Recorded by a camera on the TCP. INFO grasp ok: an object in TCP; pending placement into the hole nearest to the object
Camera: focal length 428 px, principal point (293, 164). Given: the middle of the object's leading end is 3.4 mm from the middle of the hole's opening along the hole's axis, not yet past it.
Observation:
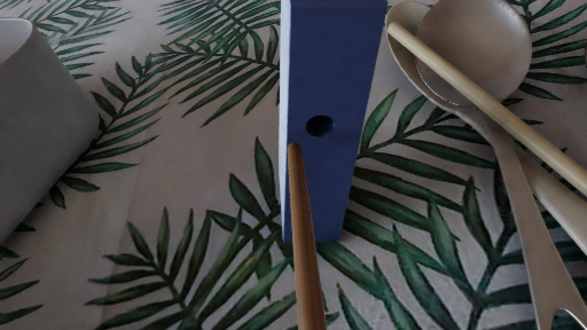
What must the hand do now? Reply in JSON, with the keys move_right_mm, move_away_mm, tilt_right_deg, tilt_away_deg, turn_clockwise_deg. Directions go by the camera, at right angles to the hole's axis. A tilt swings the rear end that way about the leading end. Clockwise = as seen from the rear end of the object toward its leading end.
{"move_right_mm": 7.1, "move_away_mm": -2.3, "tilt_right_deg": 0, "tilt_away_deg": 0, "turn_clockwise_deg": 0}
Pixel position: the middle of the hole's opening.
(319, 126)
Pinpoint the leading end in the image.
(294, 145)
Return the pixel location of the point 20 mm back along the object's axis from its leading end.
(300, 209)
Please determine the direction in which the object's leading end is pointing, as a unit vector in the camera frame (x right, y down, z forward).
[-0.07, -0.74, 0.67]
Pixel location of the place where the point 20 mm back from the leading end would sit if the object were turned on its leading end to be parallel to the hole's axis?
(300, 208)
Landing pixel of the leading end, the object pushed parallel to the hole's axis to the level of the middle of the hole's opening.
(293, 136)
